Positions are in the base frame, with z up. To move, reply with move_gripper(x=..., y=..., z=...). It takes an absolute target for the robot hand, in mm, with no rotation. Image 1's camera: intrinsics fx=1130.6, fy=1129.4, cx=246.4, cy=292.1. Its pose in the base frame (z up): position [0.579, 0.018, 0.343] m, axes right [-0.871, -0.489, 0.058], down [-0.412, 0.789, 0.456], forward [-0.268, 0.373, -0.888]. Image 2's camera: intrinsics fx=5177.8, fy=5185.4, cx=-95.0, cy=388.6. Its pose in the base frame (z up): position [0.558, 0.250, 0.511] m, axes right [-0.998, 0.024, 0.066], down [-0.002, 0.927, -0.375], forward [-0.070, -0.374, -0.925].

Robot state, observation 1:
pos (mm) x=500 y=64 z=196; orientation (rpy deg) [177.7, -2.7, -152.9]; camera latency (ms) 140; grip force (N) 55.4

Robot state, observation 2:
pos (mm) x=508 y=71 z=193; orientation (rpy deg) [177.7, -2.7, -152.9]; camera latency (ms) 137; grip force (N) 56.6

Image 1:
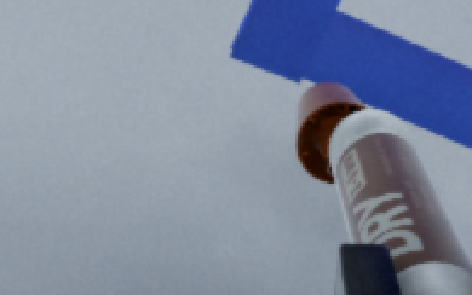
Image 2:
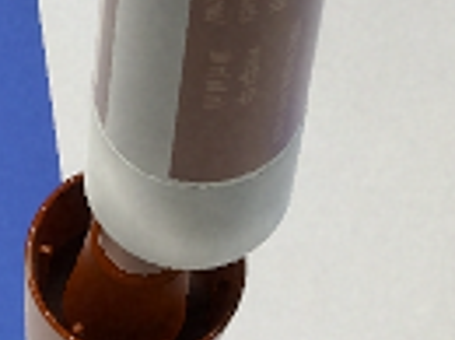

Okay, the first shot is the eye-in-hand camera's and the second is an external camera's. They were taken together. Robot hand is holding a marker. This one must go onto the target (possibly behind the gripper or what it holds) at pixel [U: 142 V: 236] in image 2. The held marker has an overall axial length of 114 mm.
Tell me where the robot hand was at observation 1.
x=500 y=64 z=196
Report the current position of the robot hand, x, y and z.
x=508 y=71 z=193
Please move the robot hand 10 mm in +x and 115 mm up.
move_gripper(x=518, y=71, z=308)
